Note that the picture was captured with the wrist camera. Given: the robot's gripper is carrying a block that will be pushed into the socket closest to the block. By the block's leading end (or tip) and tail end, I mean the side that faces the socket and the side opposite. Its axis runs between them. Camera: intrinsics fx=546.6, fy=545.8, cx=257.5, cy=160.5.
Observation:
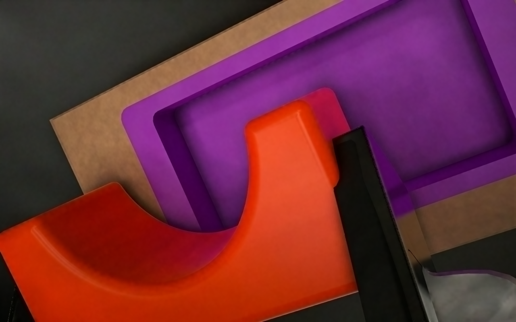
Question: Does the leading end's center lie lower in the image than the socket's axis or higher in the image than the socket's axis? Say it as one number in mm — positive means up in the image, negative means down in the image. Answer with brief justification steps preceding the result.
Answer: Leading end at [226, 208], socket at [322, 130]
Gap along the axis ≈ 2.0 mm
Pushed straight in, it lands at [229, 205]
Its miss has a component of 80.2 px down in the image
Scale that way ≈ 4.78 px/mm
Offset = 80.2 / 4.78 = 16.8 mm
Answer: -16.8

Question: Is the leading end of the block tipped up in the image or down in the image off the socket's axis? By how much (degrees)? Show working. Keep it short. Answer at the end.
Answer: Leading end at [226, 208]
20 mm back along its center line: [190, 240]
If it were straight, that would be at [189, 238]
The difference has a component of 1.6 px down in the image
At about 5.48 px/mm, that's 1.6 / 5.48 = 0.3 mm
Its tail end leans asin(0.3 / 20) = 1° that way, so its leading end points up in the image
Answer: up, 1°

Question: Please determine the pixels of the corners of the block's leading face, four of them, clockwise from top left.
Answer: [83, 195], [331, 83], [392, 223], [139, 311]

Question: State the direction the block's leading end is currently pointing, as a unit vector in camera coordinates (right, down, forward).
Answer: [0.26, -0.20, 0.95]

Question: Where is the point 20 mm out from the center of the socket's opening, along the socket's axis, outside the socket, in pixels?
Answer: [303, 146]
